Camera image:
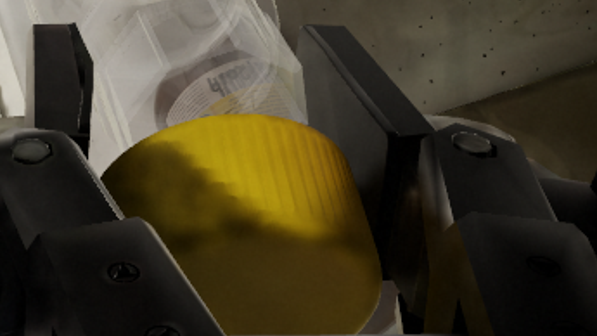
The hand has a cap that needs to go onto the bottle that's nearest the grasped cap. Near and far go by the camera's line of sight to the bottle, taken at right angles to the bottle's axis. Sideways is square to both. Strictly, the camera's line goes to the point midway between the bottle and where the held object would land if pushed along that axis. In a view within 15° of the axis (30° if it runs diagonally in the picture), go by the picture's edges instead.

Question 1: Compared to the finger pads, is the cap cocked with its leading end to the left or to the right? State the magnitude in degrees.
left, 1°
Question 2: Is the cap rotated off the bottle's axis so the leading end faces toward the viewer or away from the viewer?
toward
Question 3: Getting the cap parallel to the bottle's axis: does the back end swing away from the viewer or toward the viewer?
toward
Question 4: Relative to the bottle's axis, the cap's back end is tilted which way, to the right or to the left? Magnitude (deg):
left, 11°
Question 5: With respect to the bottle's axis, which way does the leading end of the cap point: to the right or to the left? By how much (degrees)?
right, 11°
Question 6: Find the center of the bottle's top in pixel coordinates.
(215, 124)
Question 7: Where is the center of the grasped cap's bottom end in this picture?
(220, 201)
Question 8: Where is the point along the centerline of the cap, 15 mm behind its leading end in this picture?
(241, 299)
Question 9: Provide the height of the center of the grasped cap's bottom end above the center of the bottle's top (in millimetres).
14.0 mm
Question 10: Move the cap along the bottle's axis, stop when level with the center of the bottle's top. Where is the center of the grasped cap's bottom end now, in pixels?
(188, 131)
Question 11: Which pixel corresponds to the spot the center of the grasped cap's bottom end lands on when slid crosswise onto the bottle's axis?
(249, 192)
